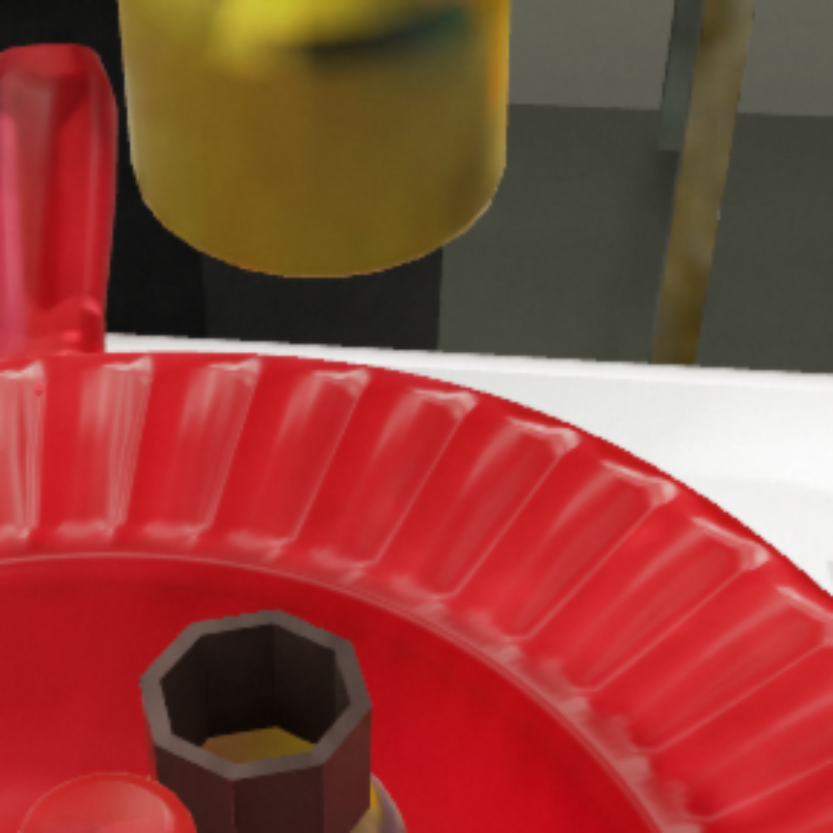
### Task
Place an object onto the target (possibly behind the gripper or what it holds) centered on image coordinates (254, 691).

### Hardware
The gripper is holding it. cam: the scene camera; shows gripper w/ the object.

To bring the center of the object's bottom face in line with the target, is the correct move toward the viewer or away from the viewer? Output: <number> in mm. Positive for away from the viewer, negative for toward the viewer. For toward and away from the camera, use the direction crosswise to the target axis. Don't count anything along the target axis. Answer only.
-2.5
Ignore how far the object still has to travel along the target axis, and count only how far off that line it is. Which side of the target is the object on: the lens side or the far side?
the far side
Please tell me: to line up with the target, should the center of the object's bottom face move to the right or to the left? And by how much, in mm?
Left, 4.8 mm
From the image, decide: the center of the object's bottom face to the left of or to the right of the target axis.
Right
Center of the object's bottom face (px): (317, 172)
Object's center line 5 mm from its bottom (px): (316, 89)
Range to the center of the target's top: 14.5 cm
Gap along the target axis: 39.1 mm
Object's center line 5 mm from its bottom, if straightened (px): (317, 89)
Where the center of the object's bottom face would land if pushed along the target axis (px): (321, 663)
